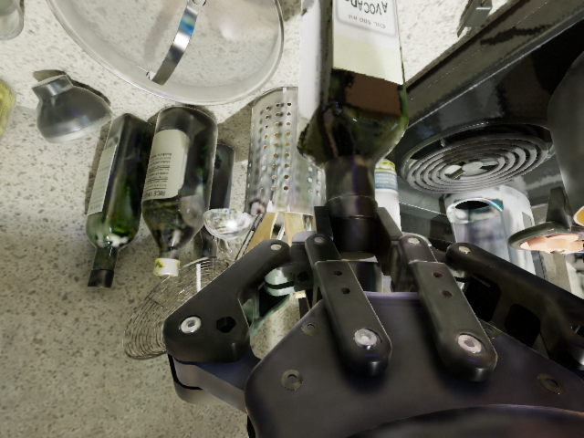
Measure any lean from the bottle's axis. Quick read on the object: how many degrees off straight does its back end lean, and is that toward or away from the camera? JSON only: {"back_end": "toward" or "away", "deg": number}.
{"back_end": "away", "deg": 4}
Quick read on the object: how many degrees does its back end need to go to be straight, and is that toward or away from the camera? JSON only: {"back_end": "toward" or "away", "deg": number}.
{"back_end": "toward", "deg": 4}
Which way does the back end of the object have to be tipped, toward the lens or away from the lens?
Toward the lens
